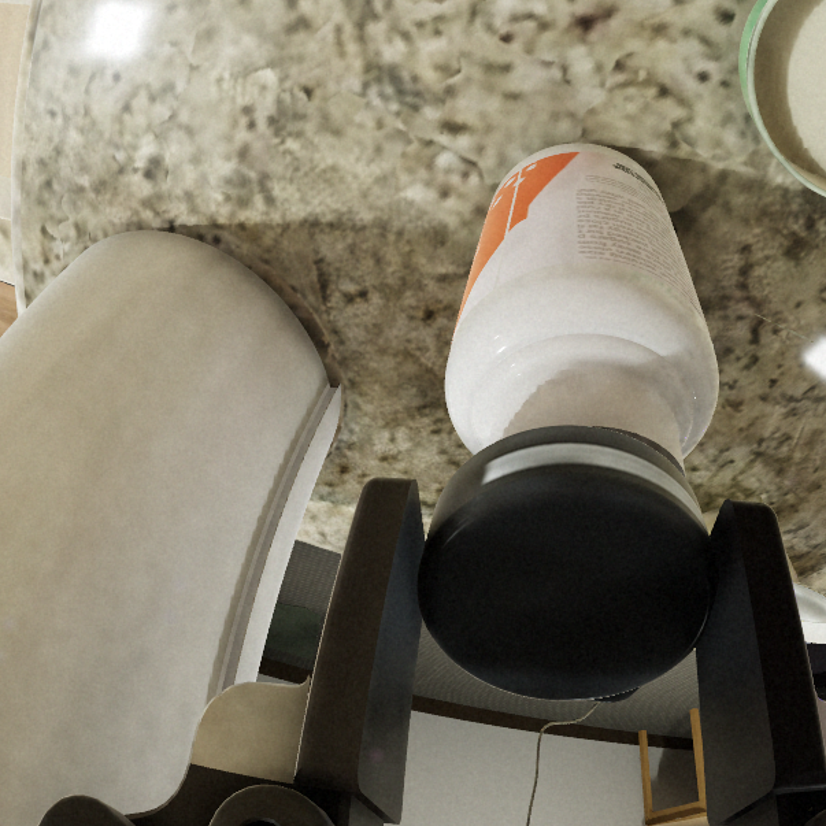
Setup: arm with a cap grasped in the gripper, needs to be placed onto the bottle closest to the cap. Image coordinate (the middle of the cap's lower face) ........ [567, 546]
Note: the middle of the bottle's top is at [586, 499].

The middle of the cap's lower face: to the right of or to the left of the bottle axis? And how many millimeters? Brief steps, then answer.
Leading end at [567, 546], bottle at [586, 499]
Gap along the axis ≈ 8.3 mm
Pushed straight on, it lands at [566, 502]
Its miss has a component of 19.3 px to the left
Scale that way ≈ 6.44 px/mm
Offset = 19.3 / 6.44 = 3.0 mm
Final answer: 3.0 mm left
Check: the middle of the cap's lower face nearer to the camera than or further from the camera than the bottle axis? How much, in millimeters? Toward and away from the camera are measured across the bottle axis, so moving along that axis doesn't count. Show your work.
Leading end at [567, 546], bottle at [586, 499]
Gap along the axis ≈ 8.3 mm
Pushed straight on, it lands at [566, 502]
Its miss has a component of 2.5 px further from the camera
Scale that way ≈ 3.99 px/mm
Offset = 2.5 / 3.99 = 0.6 mm
Final answer: 0.6 mm further
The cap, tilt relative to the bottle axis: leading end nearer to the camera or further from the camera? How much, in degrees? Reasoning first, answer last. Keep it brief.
If it were straight, the cap would be seen about 56° from end-on
It's seen about 38° from end-on
Its back end leans 56 - 38 = 18° nearer to the camera, so its leading end points further from the camera
Final answer: 18 degrees further
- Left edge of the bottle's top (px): [483, 502]
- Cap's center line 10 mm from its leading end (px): [568, 593]
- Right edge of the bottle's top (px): [687, 497]
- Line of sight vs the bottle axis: 52 degrees
